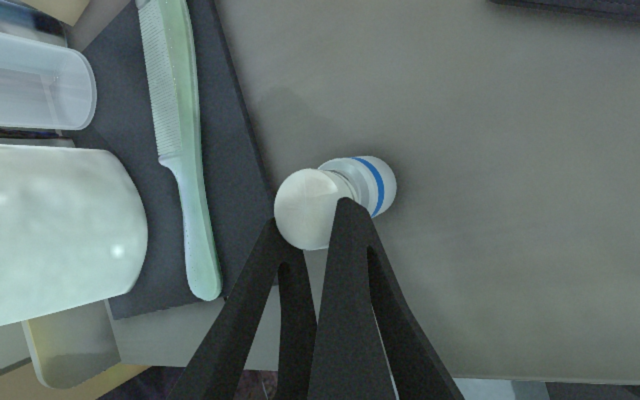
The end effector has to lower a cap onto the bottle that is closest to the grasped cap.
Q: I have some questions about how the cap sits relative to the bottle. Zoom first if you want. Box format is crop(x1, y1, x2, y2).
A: crop(260, 130, 400, 270)
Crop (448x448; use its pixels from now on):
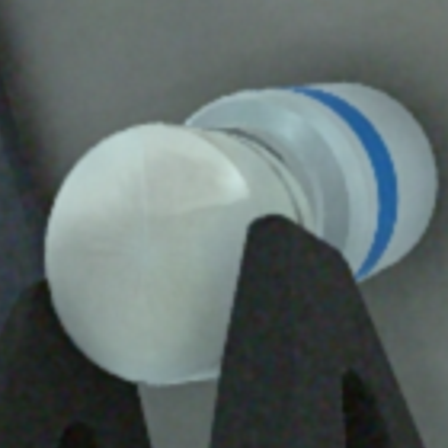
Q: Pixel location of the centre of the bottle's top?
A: (223, 215)
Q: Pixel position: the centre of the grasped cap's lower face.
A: (204, 254)
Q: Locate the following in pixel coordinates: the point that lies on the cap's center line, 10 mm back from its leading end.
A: (156, 253)
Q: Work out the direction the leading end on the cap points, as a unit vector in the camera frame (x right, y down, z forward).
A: [0.50, 0.03, 0.87]
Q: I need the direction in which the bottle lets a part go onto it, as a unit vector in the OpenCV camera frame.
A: [0.50, -0.14, 0.85]
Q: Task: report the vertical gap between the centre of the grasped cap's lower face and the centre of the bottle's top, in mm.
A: 8.6 mm
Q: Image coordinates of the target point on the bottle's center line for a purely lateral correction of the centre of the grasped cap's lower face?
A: (186, 225)
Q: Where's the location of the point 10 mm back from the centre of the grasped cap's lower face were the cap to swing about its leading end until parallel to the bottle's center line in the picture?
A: (156, 270)
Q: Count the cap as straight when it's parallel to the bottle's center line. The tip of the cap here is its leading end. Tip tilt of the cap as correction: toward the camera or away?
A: As correction, the tip should be tilted 3.1° toward the camera.
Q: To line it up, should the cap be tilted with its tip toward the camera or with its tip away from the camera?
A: Tilt it 3.1° with its tip toward the camera.
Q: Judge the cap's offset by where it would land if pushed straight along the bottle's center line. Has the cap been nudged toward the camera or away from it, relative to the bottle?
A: Toward it
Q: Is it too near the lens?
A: Yes
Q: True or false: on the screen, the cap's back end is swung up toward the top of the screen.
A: True
